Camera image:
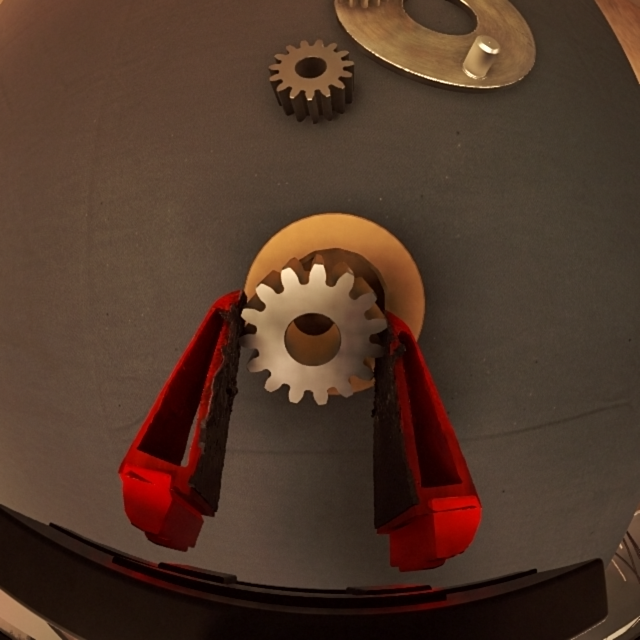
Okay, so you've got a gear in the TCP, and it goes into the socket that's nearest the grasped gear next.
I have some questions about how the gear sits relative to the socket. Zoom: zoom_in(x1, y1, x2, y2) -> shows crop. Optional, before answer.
zoom_in(220, 180, 470, 430)
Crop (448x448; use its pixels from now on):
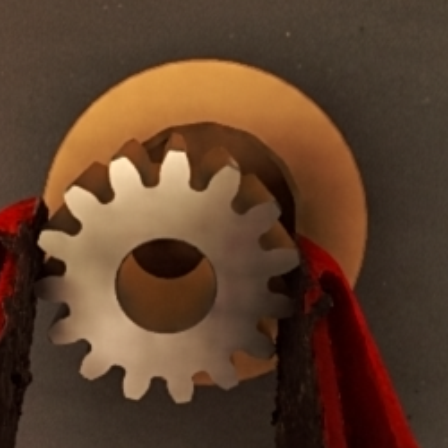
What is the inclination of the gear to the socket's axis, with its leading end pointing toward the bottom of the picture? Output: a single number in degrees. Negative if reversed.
-11
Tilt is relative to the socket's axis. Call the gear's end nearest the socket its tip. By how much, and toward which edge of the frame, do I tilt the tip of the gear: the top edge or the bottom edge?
11° toward the bottom edge
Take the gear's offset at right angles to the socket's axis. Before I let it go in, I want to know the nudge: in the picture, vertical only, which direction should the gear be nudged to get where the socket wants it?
Up
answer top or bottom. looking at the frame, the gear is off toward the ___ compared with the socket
bottom
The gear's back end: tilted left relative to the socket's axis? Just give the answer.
no
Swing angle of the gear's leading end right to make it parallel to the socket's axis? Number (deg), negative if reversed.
+5
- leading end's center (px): (168, 241)
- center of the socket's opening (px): (202, 224)
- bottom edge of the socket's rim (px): (202, 325)
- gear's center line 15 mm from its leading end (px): (167, 266)
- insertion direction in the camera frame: [0.08, -0.10, 0.99]
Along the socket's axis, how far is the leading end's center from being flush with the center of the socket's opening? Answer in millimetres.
Can't tell exactly when looking along the axis: roughly 3 to 16 mm. A side view would settle it.
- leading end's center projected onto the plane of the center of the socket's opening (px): (172, 237)
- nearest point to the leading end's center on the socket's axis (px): (200, 227)
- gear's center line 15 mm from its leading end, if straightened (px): (159, 249)
